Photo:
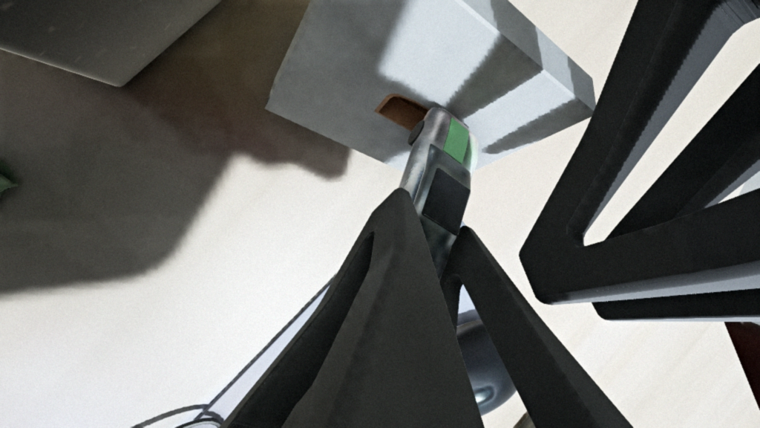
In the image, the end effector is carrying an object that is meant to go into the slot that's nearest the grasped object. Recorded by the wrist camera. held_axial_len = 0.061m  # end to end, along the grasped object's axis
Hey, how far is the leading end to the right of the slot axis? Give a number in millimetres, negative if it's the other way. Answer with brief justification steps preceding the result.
Leading end at (454, 121), slot at (416, 118)
Gap along the axis ≈ 1.4 mm
Pushed straight in, it lands at (455, 118)
Its miss has a component of 39.0 px to the right
Scale that way ≈ 2.87 px/mm
Offset = 39.0 / 2.87 = 13.6 mm
Answer: +13.6
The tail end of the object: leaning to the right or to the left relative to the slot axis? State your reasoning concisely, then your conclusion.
Leading end at (454, 121)
30 mm back along its center line: (430, 195)
If it were straight, that would be at (450, 200)
The difference has a component of 20.1 px to the left
At about 3.24 px/mm, that's 20.1 / 3.24 = 6.2 mm
Its tail end leans asin(6.2 / 30) = 12° that way, so its leading end points to the right
Answer: Left
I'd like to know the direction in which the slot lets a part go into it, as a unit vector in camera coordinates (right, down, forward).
[0.14, -0.92, 0.37]
